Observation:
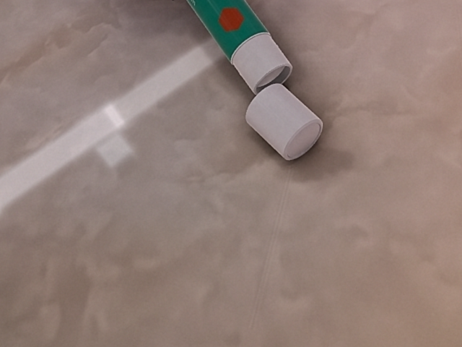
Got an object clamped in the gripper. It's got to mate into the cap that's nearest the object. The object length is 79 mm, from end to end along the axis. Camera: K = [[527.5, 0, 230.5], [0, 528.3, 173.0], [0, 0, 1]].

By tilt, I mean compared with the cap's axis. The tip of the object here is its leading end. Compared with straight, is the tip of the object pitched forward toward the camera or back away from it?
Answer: The tip is pitched back away from the camera.
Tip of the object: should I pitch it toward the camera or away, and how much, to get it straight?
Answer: Toward, 8°
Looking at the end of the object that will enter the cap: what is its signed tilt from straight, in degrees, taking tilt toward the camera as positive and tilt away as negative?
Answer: -8°
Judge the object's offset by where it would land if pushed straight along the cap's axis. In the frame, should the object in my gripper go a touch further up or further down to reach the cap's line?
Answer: down
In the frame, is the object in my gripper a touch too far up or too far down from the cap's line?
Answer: up
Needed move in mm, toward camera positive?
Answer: 2.1 mm
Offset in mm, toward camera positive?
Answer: -2.1 mm
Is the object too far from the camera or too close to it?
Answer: Too far from the camera, by 2.1 mm.
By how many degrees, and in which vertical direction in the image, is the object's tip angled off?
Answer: 11° down
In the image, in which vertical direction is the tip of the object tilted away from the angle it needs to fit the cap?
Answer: Down
